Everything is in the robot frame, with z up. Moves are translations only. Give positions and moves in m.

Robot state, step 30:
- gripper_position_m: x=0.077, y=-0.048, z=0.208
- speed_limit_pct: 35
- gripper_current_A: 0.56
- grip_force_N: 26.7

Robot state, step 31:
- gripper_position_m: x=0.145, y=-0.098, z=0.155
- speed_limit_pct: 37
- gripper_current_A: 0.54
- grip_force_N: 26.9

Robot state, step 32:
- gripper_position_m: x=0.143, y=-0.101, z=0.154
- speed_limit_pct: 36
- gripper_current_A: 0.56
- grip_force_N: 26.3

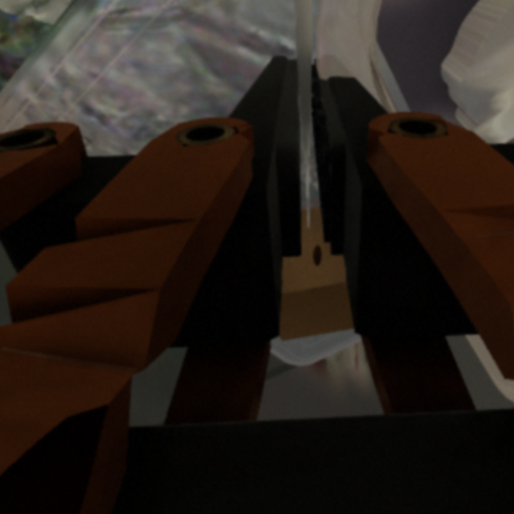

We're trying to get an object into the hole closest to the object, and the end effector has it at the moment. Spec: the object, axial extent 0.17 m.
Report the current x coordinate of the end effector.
0.143 m
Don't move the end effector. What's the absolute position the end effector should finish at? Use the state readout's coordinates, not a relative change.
x=0.143, y=-0.101, z=0.154
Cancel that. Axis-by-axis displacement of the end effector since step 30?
x=0.066, y=-0.053, z=-0.054
